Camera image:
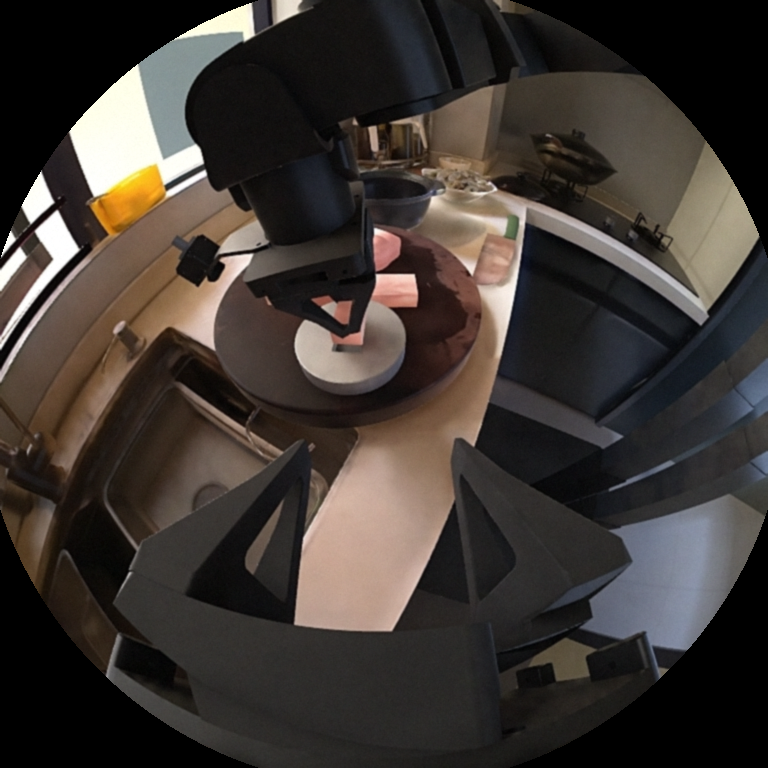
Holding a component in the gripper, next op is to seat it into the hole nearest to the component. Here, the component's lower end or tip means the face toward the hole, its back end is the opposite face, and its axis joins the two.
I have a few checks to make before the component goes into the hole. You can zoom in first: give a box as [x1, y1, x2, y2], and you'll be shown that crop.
[300, 280, 400, 380]
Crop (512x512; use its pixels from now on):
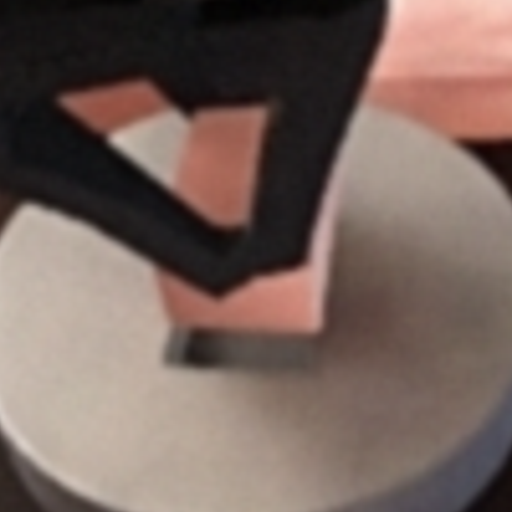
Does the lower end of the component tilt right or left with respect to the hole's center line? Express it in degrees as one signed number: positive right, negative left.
1
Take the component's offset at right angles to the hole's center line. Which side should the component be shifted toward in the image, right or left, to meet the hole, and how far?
Left, 2 mm
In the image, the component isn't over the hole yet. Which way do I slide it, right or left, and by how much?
Left, 2 mm
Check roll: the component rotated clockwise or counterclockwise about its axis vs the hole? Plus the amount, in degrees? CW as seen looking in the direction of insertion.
0 degrees
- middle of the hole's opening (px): x=252, y=281
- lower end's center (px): x=261, y=245
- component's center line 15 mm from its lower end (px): x=252, y=187
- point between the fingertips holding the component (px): x=259, y=212
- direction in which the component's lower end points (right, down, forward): [0.01, 0.47, 0.88]
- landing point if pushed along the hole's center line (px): x=265, y=274
